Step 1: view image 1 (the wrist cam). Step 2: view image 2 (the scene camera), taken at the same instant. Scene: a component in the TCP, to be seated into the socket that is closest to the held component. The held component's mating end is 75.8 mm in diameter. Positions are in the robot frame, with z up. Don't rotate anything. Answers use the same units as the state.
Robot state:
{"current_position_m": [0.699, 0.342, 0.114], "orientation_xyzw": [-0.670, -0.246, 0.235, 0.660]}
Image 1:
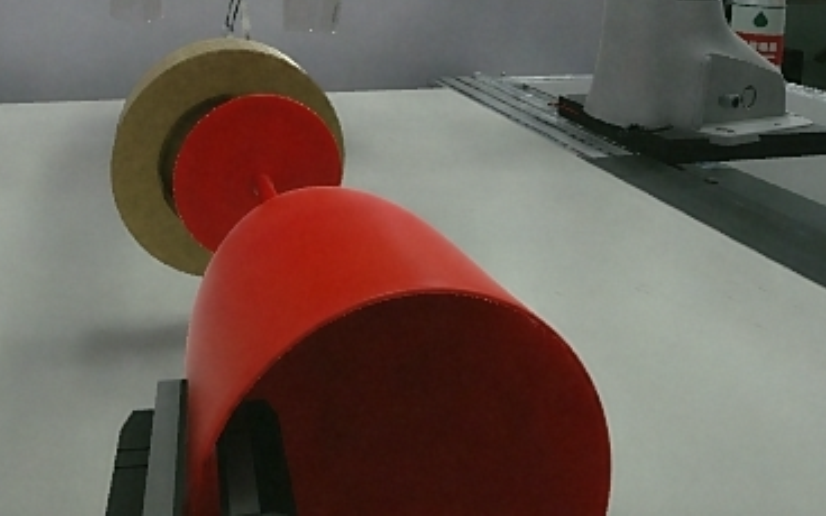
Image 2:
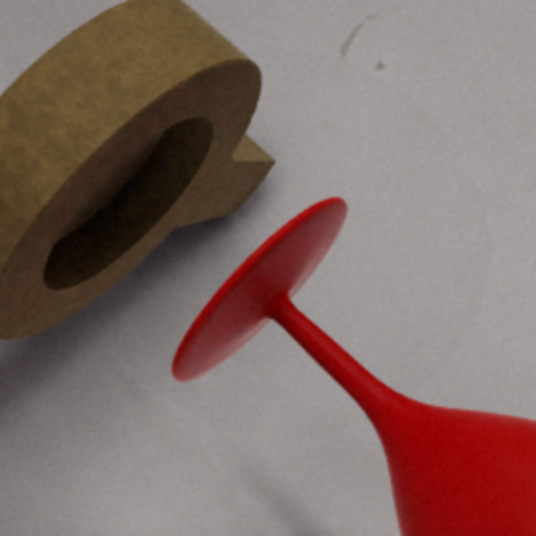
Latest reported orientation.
[-0.670, -0.246, 0.235, 0.660]
